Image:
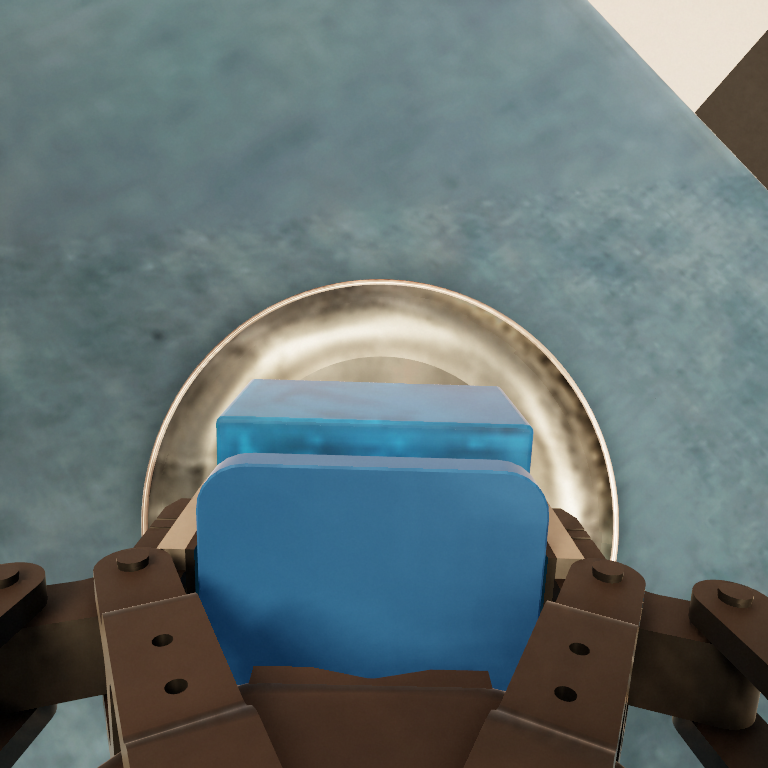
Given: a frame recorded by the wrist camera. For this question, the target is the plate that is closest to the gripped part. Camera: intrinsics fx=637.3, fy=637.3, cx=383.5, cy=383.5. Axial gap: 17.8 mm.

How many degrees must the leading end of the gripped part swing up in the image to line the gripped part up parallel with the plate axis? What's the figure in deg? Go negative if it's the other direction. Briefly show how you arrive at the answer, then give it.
Leading end at x=372, y=499
50 mm back along its center line: x=370, y=609
If it were straight, that would be at x=390, y=487
The difference has a component of 122.7 px down in the image
At about 5.65 px/mm, that's 122.7 / 5.65 = 21.7 mm
Its back end leans asin(21.7 / 50) = 26° that way, so its leading end points up in the image
Final answer: -26

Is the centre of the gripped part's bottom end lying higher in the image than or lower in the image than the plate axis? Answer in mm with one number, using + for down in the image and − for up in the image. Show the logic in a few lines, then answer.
Leading end at x=372, y=499, plate at x=387, y=503
Gap along the axis ≈ 17.8 mm
Pushed straight in, it lands at x=368, y=501
Its miss has a component of 1.8 px up in the image
Scale that way ≈ 3.55 px/mm
Offset = 1.8 / 3.55 = 0.5 mm
Final answer: -0.5
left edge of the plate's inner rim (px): x=147, y=502
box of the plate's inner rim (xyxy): [148, 285, 612, 758]
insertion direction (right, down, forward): [-0.08, 0.22, 0.97]
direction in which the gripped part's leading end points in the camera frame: [-0.01, -0.23, 0.97]
